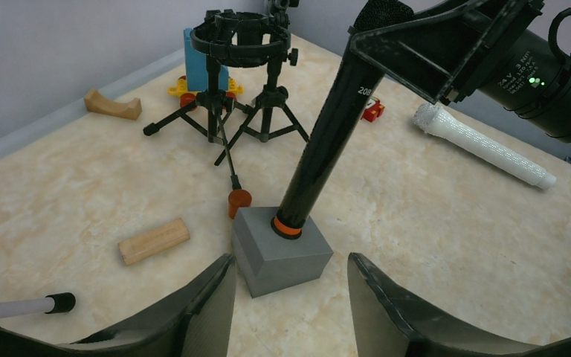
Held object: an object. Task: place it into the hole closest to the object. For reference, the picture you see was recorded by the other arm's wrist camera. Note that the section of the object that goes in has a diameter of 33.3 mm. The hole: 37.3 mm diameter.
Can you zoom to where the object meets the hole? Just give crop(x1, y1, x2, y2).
crop(220, 140, 370, 290)
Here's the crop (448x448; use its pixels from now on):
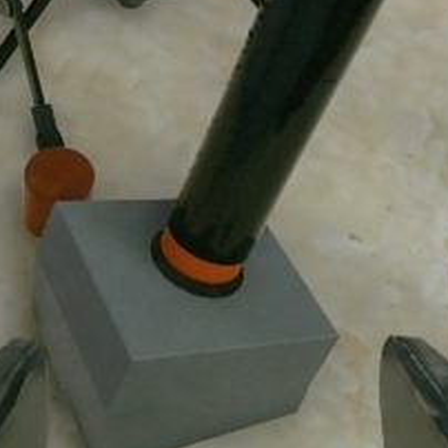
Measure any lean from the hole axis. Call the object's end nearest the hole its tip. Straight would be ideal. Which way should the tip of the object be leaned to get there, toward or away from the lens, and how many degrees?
Away from the lens, 4°
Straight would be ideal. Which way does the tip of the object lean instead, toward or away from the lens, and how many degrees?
Toward the lens, 4°
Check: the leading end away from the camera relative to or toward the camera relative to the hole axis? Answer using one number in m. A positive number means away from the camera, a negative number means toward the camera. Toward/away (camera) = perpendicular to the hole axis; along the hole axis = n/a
+0.0017
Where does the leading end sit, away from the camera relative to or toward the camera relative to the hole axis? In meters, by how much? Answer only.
0.0017 m away
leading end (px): (199, 255)
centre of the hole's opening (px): (197, 261)
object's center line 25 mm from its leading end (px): (224, 204)
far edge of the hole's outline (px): (210, 234)
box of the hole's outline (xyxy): [150, 226, 243, 298]
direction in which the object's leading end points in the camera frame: [-0.36, 0.81, 0.47]
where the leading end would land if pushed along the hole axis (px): (198, 258)
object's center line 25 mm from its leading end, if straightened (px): (224, 206)
